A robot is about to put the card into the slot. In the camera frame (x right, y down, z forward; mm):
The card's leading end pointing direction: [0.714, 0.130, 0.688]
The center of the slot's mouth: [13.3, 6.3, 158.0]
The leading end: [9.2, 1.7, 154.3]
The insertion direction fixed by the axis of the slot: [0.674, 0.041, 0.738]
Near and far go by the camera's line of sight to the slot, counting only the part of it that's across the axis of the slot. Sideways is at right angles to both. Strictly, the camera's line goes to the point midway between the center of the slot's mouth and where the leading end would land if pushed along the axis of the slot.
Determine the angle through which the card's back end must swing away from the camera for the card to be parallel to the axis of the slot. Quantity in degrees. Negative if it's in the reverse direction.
-4
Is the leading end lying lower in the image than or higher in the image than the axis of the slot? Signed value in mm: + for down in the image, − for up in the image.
-4.4
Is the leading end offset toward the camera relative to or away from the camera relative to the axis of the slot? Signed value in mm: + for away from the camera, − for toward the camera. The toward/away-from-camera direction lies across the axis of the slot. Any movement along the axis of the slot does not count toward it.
0.6
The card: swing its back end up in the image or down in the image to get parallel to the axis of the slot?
down
